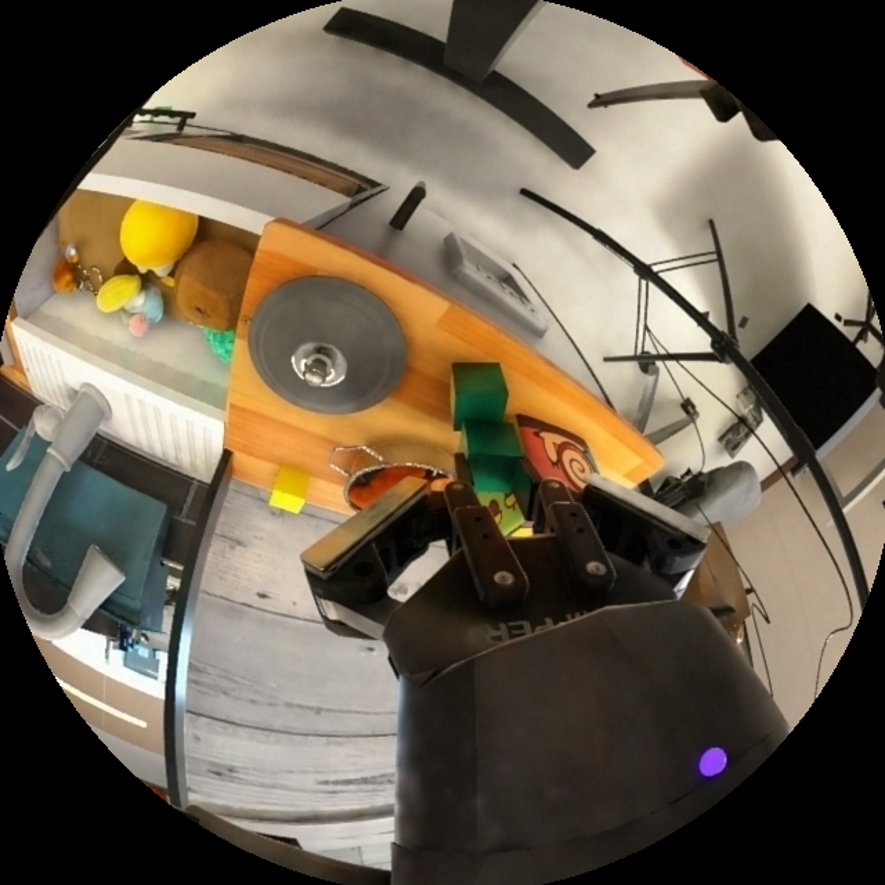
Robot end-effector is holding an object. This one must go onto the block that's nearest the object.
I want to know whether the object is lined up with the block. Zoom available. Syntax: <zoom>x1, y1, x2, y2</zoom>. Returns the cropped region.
<zoom>400, 350, 550, 500</zoom>
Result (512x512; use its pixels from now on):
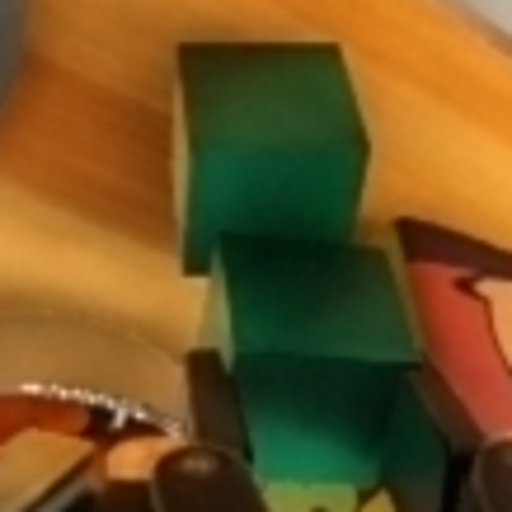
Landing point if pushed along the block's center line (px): (284, 290)
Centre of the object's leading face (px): (286, 303)
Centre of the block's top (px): (273, 216)
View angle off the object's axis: 41°

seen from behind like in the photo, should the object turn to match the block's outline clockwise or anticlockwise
anticlockwise
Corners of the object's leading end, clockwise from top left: (217, 230), (386, 245), (346, 368), (191, 357)

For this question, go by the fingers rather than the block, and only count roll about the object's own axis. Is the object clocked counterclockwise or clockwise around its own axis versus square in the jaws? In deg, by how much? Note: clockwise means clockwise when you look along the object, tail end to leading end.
6° clockwise

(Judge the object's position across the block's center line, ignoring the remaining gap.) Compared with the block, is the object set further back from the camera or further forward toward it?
Further back
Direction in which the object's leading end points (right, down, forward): [-0.03, -0.65, 0.76]

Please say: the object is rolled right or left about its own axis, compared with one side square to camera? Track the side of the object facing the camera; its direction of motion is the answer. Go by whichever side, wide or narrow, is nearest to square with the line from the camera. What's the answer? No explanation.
Right

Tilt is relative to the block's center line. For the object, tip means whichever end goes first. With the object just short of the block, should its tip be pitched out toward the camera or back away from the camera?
Out toward the camera
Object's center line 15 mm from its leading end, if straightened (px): (297, 371)
